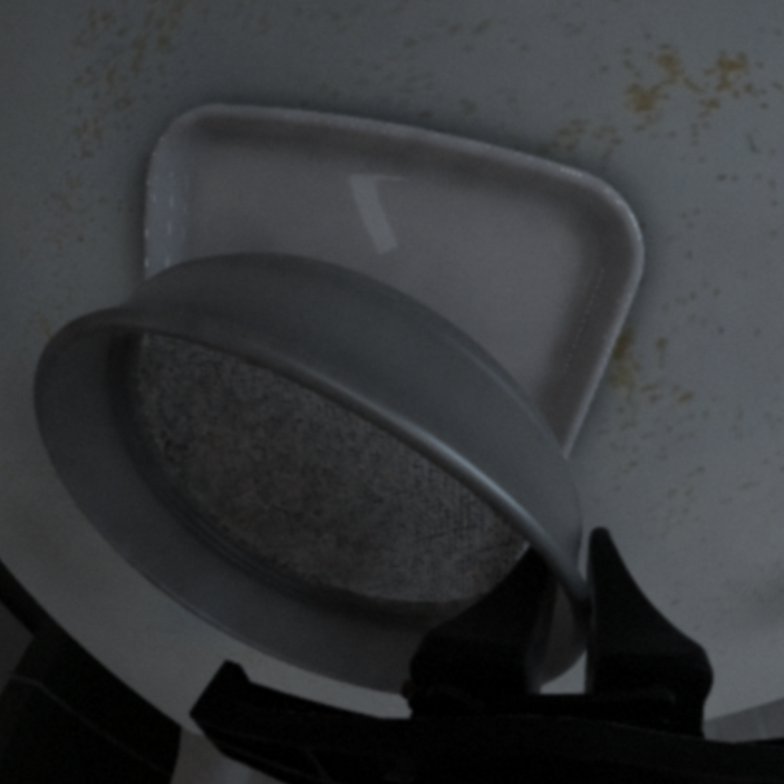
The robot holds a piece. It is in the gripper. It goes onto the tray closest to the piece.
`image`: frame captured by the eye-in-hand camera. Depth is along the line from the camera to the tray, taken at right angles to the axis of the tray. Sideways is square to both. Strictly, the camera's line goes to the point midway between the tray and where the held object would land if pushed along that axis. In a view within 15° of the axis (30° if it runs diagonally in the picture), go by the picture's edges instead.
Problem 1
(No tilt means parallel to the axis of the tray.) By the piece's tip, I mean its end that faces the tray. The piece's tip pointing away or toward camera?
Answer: toward
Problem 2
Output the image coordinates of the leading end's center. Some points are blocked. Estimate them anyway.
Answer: (322, 484)
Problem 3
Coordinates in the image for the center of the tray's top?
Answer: (332, 445)
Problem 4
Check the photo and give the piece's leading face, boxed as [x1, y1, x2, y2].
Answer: [130, 251, 573, 605]
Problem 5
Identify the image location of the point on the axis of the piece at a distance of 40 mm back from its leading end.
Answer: (280, 570)
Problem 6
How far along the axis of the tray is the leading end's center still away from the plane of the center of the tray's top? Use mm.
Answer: 25.1 mm
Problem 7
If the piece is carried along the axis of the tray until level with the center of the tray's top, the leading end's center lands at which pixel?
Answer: (341, 447)
